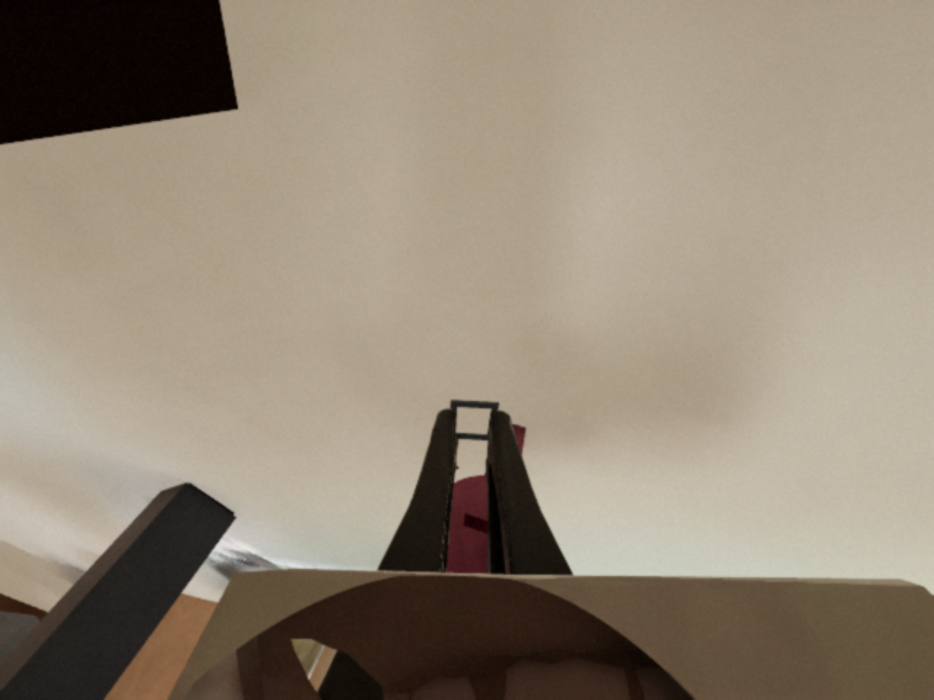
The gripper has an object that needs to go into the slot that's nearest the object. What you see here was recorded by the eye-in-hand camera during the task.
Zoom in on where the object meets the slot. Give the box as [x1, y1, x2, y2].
[390, 350, 600, 560]
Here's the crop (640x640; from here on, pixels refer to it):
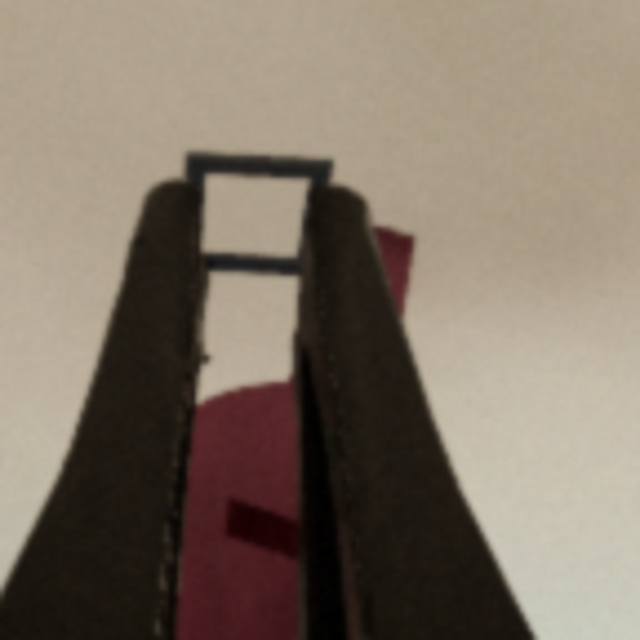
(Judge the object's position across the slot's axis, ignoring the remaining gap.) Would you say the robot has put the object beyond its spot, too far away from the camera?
Yes
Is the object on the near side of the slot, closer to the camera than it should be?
No
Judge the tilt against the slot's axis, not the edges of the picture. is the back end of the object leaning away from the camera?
no
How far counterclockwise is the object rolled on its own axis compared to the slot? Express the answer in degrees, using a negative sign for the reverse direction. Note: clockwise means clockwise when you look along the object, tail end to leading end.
17
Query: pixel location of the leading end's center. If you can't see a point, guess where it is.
(248, 269)
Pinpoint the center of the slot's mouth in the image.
(294, 539)
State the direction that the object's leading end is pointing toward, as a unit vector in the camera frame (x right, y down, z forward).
[-0.05, 0.70, 0.71]
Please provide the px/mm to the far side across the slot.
8.3
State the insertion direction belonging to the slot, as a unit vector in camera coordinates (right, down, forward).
[-0.06, 0.77, 0.64]
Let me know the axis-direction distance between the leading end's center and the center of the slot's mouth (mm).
35
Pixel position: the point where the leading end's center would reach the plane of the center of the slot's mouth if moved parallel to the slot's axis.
(230, 446)
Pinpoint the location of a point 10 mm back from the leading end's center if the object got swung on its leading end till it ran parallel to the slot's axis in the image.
(254, 206)
